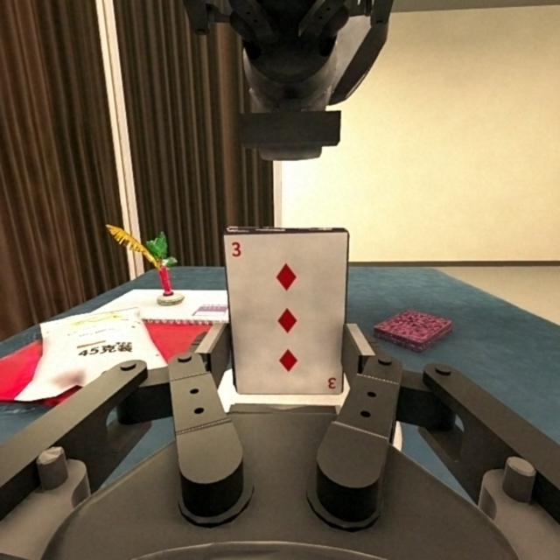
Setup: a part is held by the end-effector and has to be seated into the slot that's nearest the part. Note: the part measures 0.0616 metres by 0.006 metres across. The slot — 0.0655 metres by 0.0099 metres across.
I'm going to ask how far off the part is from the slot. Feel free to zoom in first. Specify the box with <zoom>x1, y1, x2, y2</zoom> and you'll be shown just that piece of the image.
<zoom>120, 200, 420, 500</zoom>
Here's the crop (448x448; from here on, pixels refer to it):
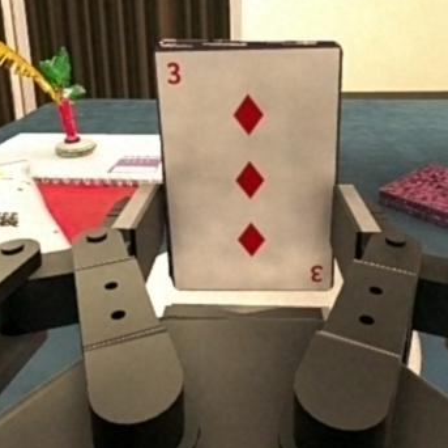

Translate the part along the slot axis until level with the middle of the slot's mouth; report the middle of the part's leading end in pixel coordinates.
[250, 319]

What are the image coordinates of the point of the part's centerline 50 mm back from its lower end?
[249, 162]

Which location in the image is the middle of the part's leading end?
[250, 286]

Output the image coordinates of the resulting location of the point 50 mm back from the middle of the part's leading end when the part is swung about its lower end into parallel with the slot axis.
[249, 160]

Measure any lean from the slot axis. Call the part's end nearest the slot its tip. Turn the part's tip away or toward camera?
toward

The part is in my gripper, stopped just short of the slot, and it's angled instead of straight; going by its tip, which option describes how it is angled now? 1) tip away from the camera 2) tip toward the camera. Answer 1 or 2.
1

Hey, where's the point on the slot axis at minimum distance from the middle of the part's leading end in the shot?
[251, 280]

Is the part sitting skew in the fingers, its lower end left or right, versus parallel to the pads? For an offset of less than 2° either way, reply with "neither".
neither

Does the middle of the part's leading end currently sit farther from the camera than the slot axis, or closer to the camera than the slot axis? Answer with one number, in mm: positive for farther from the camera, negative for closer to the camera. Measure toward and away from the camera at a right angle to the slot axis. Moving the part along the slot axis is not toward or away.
-4

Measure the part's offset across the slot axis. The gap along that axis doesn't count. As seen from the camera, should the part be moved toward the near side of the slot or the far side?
far

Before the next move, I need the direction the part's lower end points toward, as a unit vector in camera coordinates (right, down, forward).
[0.02, 0.96, 0.29]

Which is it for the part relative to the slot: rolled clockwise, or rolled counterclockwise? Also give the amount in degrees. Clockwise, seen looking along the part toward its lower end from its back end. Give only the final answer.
Counterclockwise, 1°

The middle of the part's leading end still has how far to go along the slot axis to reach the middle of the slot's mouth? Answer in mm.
14 mm

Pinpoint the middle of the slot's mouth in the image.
[251, 313]

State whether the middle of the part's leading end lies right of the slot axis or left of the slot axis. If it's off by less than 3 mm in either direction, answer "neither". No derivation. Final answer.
neither
